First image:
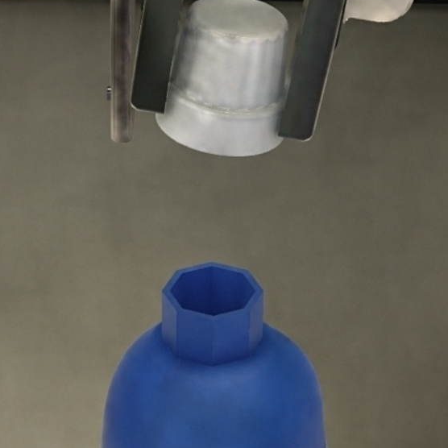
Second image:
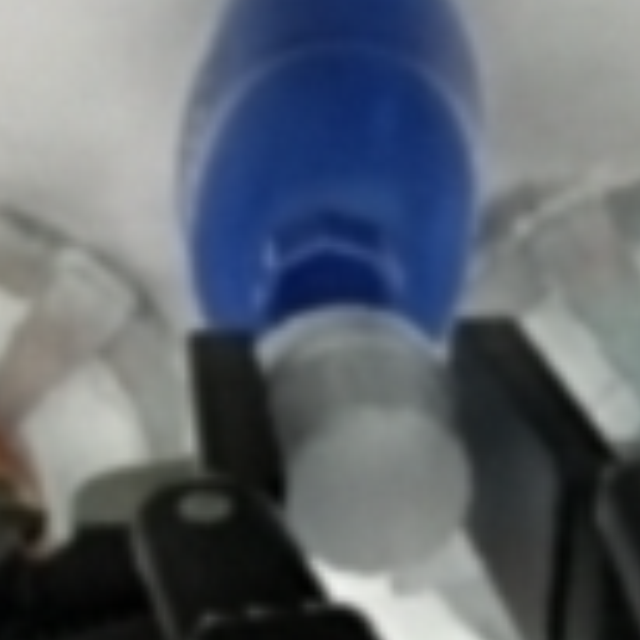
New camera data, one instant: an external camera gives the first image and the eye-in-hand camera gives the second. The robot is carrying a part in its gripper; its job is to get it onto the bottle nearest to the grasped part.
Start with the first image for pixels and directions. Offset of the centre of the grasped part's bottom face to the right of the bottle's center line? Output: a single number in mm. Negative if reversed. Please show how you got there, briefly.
Leading end at (219, 126), bottle at (212, 290)
Gap along the axis ≈ 35.9 mm
Pushed straight on, it lands at (219, 282)
Its miss has a component of 6.9 px right
Scale that way ≈ 5.14 px/mm
Offset = 6.9 / 5.14 = 1.3 mm
Answer: 1.3

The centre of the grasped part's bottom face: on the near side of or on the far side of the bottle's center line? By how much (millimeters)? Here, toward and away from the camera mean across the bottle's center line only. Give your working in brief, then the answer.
The first image: leading end at (219, 126), bottle at (212, 290)
The second image: leading end at (340, 407), bottle at (329, 305)
Let g be the gap along the axis, d the offset away from the first image's camera, and s the offset to the right in the first image
s ≈ 1.3 mm
In the first image it looks 31.0 mm out along the axis: 0.82 g + 0.57 d = 31.0
In the second image it looks 11.5 mm out along the axis: 0.39 g - 0.92 d - 0.06 s = 11.5
Solving: g = 36.0 mm, d = 2.7 mm
Answer: Far side, 2.7 mm

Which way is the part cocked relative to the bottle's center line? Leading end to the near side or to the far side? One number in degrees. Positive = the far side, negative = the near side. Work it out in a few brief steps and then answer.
If it were straight, the part would be seen about 58° from end-on
It's seen about 63° from end-on
Its tail end leans 63 - 58 = 5° to the far side, so its leading end points to the near side
Answer: -5
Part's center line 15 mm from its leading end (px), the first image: (232, 56)
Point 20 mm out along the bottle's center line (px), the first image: (212, 204)
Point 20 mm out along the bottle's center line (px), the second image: (329, 369)
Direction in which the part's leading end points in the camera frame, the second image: [-0.01, -0.32, 0.95]
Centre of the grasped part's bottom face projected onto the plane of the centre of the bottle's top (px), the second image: (338, 287)
